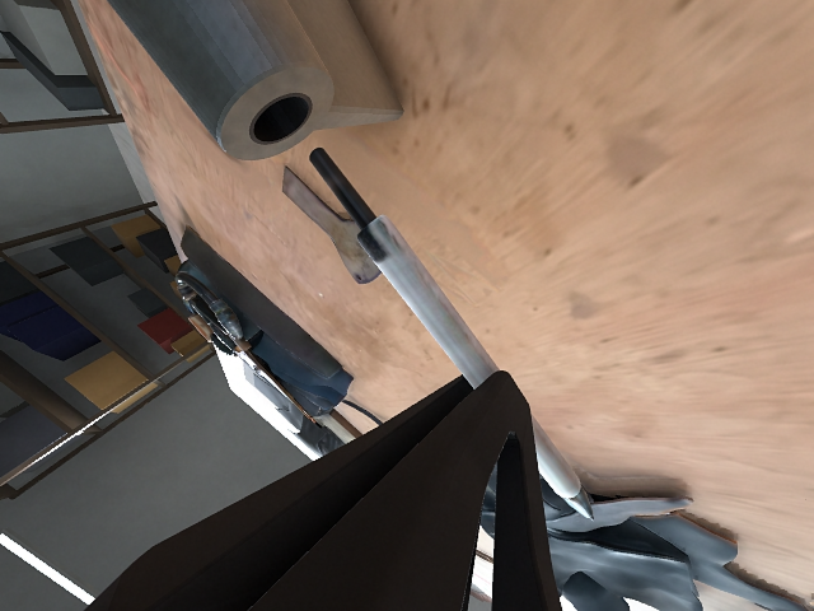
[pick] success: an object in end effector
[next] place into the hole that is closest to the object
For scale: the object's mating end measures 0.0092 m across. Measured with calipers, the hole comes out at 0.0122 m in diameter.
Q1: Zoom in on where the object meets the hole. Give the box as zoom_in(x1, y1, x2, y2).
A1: zoom_in(190, 70, 450, 330)
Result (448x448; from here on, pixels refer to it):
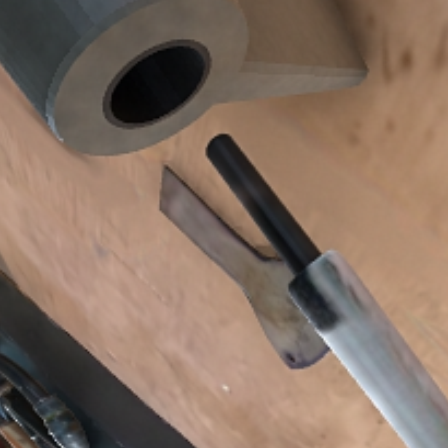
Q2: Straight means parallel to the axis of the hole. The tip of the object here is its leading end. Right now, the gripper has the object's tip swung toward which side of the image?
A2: Left
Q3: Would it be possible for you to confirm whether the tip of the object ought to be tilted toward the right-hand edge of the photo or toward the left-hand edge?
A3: It ought to be tilted toward the right-hand edge.
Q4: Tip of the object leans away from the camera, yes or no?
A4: Yes
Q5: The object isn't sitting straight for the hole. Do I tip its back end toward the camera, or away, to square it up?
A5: Away
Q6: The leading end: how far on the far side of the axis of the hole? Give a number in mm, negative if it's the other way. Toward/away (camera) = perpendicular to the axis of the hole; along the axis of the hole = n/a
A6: 2.0
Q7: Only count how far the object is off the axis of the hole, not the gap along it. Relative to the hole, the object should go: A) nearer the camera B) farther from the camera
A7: A
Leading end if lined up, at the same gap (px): [198, 146]
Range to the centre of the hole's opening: 6.5 cm
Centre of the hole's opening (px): [159, 88]
